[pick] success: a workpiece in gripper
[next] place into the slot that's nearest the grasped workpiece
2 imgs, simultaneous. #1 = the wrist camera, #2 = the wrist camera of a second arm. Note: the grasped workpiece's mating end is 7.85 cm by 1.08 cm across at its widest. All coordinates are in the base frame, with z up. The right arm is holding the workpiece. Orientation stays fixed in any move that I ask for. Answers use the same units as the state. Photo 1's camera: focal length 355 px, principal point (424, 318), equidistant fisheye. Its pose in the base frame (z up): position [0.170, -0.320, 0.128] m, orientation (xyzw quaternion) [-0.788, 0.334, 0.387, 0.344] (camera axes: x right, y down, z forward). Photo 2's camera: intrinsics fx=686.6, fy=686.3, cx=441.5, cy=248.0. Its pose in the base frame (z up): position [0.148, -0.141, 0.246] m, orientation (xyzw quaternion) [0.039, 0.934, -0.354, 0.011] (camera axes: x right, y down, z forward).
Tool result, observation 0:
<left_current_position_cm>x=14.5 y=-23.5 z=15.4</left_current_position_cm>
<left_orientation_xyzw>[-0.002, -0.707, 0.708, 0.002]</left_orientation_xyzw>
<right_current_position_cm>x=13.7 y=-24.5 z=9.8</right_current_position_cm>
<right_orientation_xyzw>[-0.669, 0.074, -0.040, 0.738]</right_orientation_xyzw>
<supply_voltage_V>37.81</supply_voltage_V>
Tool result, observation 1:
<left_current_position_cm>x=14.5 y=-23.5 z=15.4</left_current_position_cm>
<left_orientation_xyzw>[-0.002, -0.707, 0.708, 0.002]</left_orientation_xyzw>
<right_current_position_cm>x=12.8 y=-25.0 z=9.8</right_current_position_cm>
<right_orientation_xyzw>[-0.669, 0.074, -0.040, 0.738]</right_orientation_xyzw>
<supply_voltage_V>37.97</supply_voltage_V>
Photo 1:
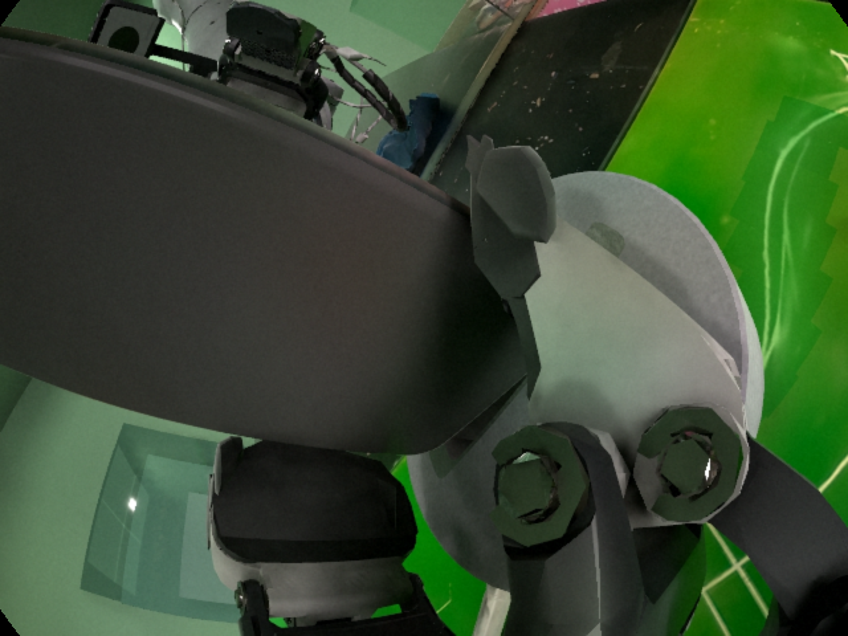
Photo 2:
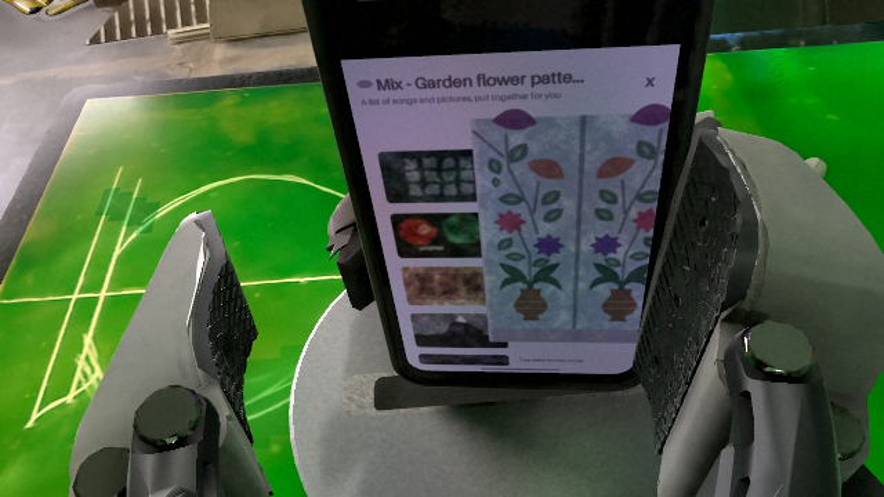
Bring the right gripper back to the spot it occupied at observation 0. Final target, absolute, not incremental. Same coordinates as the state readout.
x=13.7 y=-24.5 z=9.8
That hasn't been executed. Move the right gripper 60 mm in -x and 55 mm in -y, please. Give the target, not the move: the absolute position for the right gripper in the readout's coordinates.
x=6.8 y=-30.5 z=9.8
